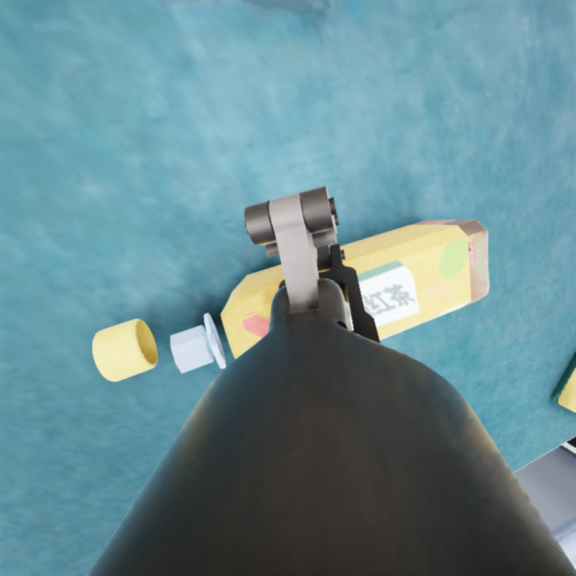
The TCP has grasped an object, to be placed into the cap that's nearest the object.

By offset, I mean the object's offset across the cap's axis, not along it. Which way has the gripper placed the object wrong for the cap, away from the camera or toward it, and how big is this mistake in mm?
Away from the camera, 4.5 mm.
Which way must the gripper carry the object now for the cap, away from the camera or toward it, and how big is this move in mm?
Toward the camera, 4.5 mm.
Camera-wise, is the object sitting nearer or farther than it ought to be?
farther
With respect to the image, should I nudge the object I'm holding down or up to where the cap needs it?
up
